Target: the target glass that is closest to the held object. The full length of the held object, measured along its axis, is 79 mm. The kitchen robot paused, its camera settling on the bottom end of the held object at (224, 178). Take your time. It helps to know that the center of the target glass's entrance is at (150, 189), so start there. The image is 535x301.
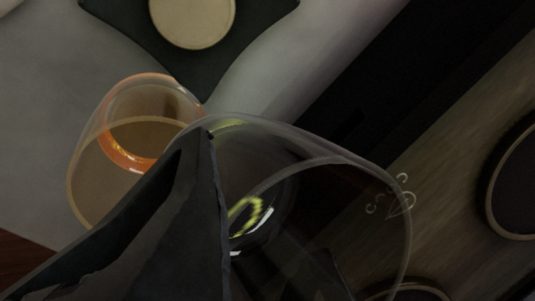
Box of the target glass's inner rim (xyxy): [70, 121, 223, 246]
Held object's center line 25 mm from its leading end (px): (245, 200)
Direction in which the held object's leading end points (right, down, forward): [-0.43, -0.29, 0.86]
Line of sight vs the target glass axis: 32.4 deg
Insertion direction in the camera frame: [-0.23, -0.46, 0.86]
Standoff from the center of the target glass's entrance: 0.89 cm
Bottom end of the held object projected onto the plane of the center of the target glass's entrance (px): (221, 169)
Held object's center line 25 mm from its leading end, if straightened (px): (232, 211)
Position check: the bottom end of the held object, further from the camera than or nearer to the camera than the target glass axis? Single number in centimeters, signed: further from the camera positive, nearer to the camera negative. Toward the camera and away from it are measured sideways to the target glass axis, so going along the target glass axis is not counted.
-0.63
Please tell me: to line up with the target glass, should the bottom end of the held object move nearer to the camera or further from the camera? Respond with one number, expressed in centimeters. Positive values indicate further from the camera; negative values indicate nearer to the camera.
0.63
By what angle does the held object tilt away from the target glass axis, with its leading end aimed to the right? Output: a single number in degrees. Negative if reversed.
-12.2
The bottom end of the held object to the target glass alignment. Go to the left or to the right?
Left
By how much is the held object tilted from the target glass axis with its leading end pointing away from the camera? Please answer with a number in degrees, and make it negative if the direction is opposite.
8.8
